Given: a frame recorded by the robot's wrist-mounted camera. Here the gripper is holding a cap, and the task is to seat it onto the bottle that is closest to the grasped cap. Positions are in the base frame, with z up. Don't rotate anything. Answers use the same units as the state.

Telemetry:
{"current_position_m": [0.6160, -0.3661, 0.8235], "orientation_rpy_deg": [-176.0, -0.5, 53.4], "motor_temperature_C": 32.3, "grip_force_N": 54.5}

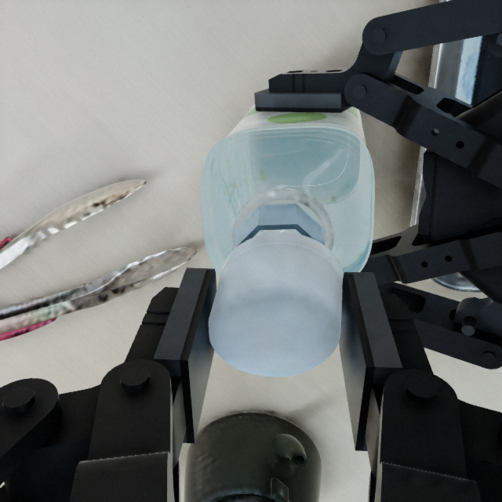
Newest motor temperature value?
32.3 C
